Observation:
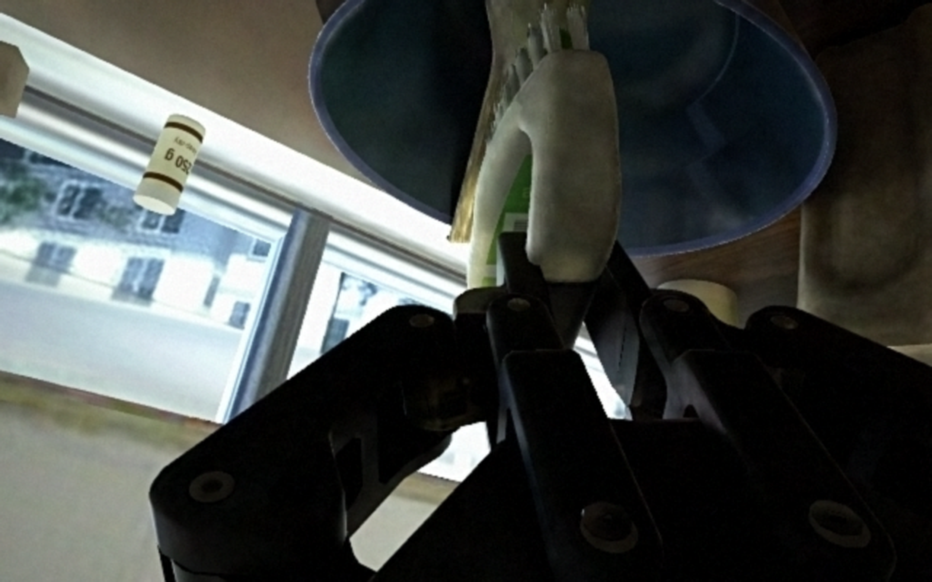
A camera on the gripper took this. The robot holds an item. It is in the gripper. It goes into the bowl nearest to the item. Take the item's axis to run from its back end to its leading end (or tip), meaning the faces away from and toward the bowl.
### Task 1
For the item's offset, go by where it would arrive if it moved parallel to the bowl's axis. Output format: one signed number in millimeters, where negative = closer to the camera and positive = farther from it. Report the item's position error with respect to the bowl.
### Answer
-34
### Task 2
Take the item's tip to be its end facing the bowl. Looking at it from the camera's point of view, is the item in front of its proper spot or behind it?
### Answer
front
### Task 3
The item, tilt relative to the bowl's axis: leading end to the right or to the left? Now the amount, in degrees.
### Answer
Left, 11.6 degrees
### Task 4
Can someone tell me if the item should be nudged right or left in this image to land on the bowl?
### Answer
It should be nudged right.
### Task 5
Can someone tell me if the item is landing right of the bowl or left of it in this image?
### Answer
It's landing left of it.
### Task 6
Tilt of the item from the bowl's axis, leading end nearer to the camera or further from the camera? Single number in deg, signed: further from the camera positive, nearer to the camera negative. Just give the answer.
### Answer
11.2
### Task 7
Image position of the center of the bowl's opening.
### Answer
[553, 155]
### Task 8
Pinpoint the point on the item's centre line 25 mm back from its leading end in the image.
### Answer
[545, 201]
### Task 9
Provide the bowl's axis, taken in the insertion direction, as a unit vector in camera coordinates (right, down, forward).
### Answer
[0.20, -0.93, 0.31]
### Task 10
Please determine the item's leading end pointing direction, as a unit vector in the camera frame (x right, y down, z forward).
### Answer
[0.00, -0.87, 0.50]
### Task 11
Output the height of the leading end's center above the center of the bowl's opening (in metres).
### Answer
0.014 m
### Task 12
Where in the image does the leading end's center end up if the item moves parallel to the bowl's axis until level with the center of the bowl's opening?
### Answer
[548, 95]
